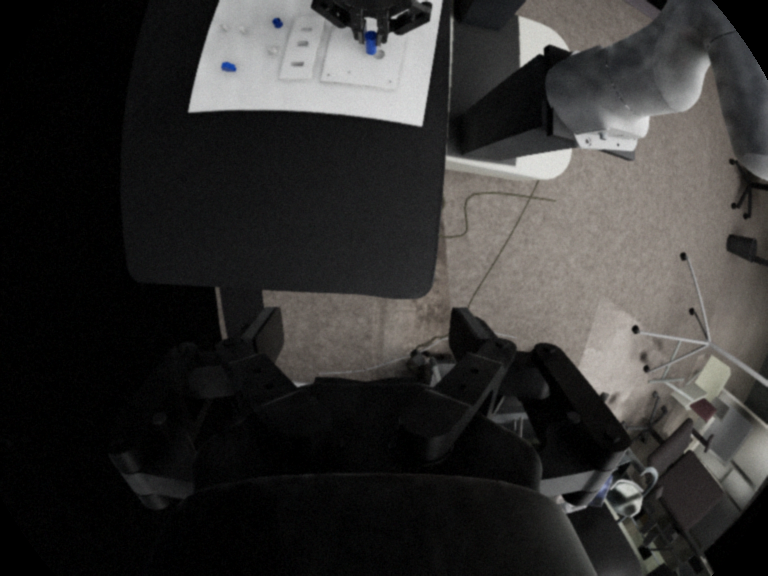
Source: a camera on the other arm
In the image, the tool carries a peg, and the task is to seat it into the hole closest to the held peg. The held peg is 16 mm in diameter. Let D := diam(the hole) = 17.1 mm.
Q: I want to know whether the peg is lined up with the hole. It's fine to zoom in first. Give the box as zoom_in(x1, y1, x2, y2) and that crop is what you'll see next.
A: zoom_in(300, 0, 400, 100)
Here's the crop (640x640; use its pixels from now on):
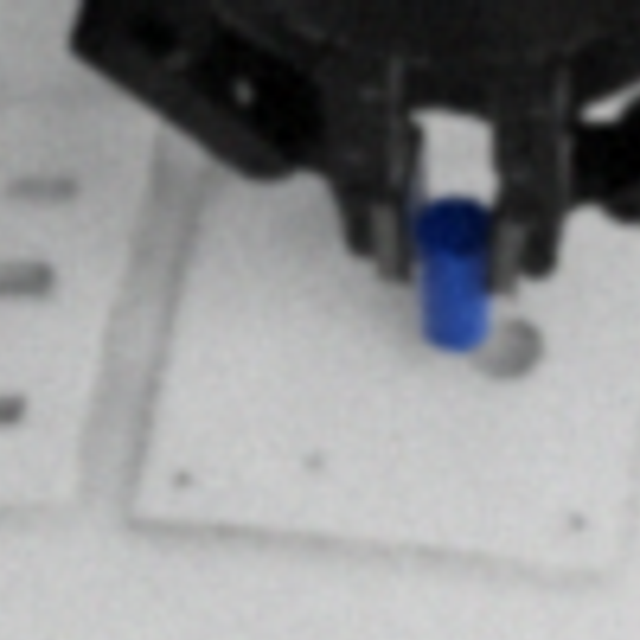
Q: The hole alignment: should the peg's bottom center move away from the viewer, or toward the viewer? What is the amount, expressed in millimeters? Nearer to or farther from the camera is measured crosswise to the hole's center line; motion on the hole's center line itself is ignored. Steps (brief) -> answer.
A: Bottom at (455, 323), hole at (504, 346)
Gap along the axis ≈ 9.9 mm
Pushed straight in, it lands at (455, 341)
Its miss has a component of 5.0 px away from the viewer
Scale that way ≈ 3.55 px/mm
Offset = 5.0 / 3.55 = 1.4 mm
So: 1.4 mm toward
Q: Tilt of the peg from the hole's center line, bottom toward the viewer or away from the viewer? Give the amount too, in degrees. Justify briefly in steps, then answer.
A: If it were straight, the peg would be seen about 27° from end-on
It's seen about 27° from end-on
Its tail end leans 27 - 27 = 0°
So: 0 deg
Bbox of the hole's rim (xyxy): [466, 316, 542, 377]
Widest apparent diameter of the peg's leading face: 72 px
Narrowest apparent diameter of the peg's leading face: 57 px
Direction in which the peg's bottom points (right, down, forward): [-0.04, -0.31, 0.95]
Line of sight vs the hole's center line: 26 deg
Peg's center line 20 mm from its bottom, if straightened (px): (454, 285)
